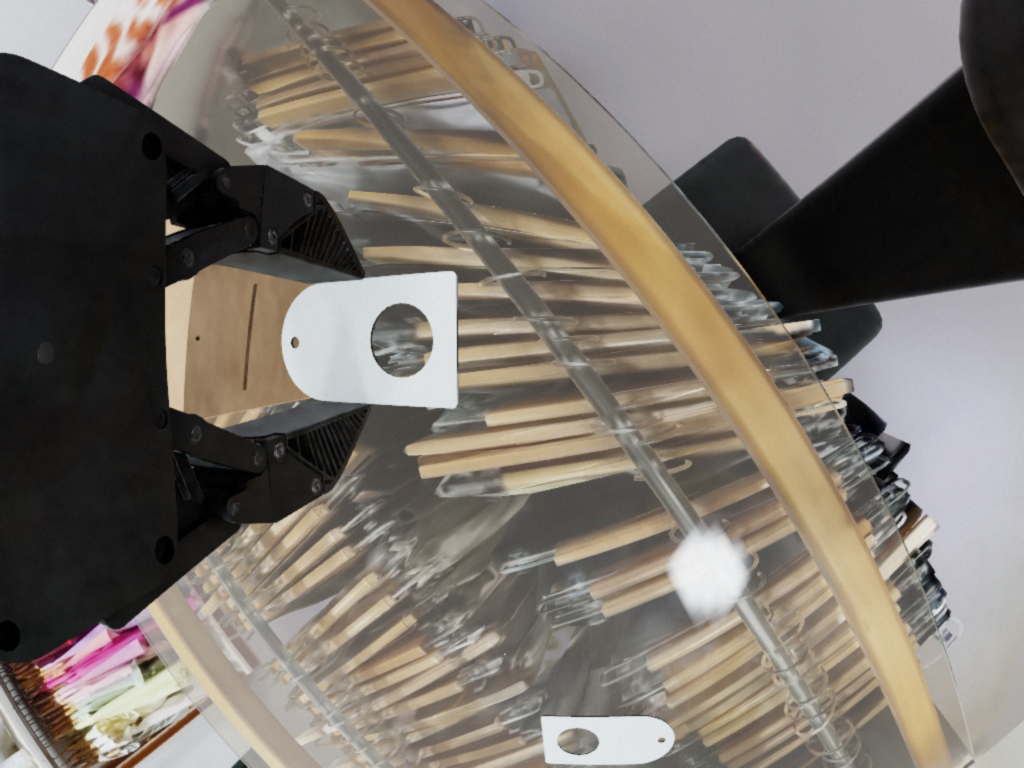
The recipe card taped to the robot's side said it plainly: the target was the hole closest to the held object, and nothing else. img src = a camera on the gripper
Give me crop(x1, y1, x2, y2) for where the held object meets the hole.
crop(180, 170, 480, 470)
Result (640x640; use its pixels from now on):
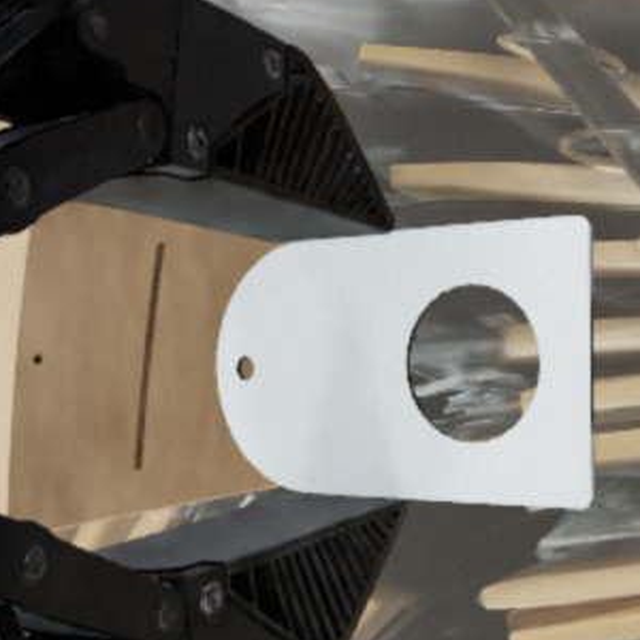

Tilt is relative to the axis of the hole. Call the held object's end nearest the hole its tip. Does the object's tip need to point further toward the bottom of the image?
No

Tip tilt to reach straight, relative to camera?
8° toward the camera.

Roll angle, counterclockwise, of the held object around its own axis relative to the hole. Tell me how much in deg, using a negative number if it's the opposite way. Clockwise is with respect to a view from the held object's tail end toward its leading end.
1
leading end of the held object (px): (218,369)
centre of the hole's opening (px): (147,356)
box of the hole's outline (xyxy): [134, 242, 165, 470]
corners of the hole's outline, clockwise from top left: (157,242), (165,243), (141,469), (134,470)
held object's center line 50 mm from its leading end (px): (405,364)
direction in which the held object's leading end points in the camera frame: [-0.95, -0.03, 0.32]
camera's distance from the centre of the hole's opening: 24.3 cm
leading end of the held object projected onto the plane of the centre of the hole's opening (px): (146,355)
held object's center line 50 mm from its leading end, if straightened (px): (419,406)
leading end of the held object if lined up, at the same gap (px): (219,370)
